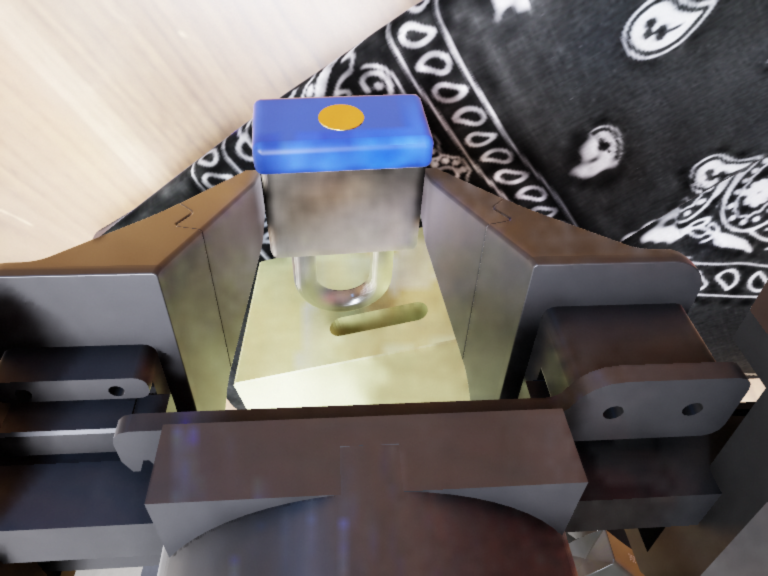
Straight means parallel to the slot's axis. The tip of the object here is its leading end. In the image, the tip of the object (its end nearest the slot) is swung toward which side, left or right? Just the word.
left

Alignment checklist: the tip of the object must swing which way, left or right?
right

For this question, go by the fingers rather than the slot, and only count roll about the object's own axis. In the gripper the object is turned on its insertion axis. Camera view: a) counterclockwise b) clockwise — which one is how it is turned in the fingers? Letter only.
a

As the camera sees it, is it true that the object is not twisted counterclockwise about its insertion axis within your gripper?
No

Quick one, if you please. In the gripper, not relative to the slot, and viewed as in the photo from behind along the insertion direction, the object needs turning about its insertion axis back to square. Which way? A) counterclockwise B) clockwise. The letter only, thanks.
B

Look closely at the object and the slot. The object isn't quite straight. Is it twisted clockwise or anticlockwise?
anticlockwise

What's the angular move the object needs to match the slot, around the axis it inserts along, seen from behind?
4 degrees clockwise

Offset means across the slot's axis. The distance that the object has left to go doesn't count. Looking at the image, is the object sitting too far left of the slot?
Yes

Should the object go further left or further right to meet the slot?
right

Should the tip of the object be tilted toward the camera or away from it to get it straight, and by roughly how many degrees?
Toward the camera, 14°

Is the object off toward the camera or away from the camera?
away from the camera

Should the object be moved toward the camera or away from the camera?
toward the camera

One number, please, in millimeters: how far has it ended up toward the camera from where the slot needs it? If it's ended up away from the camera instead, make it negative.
-8.1 mm
